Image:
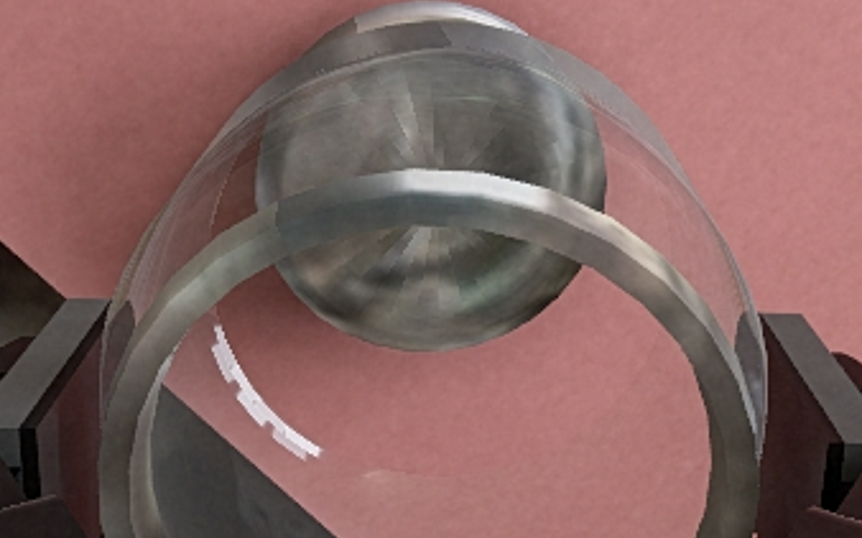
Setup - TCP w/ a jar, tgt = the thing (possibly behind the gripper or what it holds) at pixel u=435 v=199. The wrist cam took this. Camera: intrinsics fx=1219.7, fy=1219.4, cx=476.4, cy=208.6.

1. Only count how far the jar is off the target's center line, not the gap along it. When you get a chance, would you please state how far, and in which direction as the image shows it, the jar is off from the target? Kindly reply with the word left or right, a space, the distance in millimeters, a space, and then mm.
left 2 mm
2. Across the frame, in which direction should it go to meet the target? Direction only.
right
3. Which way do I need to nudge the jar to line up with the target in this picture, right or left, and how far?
Right, 2 mm
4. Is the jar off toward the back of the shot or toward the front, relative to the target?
Toward the front
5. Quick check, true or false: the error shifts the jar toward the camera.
True
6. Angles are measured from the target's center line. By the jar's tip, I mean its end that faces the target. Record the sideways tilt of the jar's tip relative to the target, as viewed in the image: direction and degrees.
Right, 6.0°
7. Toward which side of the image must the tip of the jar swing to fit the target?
Left
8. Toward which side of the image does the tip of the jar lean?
Right
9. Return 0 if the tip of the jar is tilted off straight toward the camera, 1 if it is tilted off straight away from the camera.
1
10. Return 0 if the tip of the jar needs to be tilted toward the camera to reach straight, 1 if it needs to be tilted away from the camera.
0
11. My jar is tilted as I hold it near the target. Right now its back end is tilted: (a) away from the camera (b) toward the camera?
b
